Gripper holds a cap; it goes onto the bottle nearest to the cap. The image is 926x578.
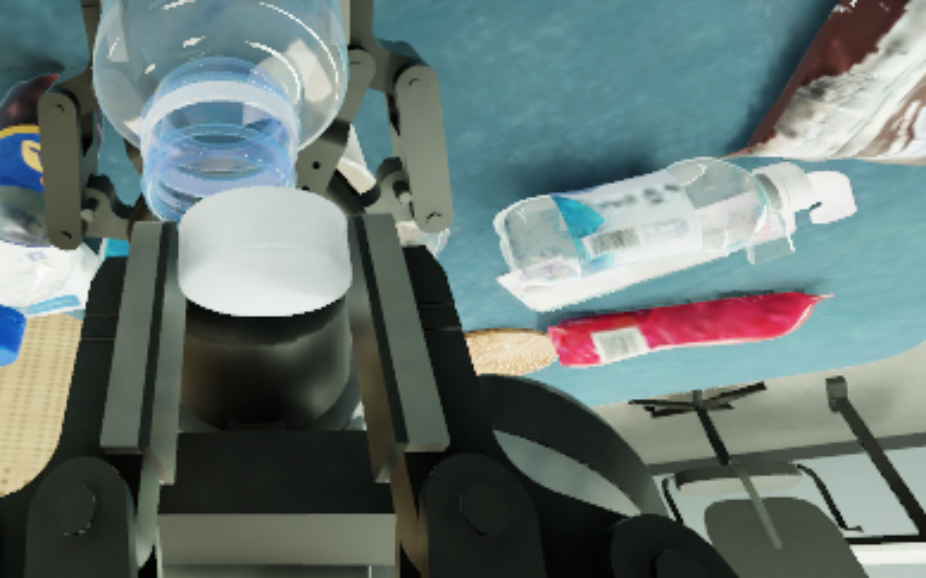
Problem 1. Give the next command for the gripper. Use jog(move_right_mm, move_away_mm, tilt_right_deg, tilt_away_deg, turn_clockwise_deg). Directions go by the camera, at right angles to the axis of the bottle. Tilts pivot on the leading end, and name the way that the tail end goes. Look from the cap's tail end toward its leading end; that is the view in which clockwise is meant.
jog(-8.1, -6.1, 0, -5, 0)
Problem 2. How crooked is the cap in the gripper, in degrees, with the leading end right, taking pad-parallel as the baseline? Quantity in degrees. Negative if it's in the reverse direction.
0
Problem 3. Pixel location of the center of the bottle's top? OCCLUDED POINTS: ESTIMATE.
[218, 199]
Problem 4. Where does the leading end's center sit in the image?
[262, 229]
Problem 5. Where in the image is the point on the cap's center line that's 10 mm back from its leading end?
[263, 278]
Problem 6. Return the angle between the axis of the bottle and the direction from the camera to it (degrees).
54
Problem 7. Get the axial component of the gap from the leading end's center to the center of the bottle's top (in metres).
0.003
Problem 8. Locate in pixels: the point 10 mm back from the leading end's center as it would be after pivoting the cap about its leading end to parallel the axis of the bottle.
[264, 276]
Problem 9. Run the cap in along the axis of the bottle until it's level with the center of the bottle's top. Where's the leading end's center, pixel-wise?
[261, 217]
